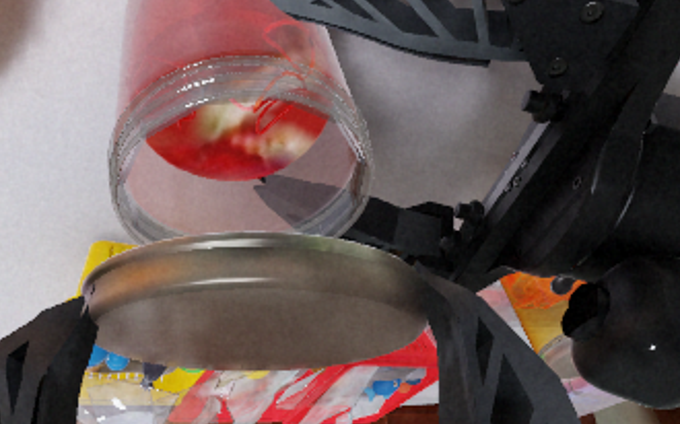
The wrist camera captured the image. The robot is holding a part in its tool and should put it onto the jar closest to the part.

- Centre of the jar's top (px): (247,201)
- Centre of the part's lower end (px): (257,303)
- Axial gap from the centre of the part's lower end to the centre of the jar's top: 39.7 mm
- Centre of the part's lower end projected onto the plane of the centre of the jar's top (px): (242,192)
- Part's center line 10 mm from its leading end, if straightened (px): (262,338)
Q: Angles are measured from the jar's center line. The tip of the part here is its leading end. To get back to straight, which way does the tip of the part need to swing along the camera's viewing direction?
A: Away from the camera
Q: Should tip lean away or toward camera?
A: away
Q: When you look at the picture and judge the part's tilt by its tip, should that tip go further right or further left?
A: The tip should go further left.
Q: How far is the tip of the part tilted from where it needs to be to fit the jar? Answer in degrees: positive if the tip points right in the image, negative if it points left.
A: +8°
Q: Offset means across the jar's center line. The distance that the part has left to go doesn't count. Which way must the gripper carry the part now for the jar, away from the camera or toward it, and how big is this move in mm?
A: Away from the camera, 4.7 mm.
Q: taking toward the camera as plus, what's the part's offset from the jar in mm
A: +4.7 mm
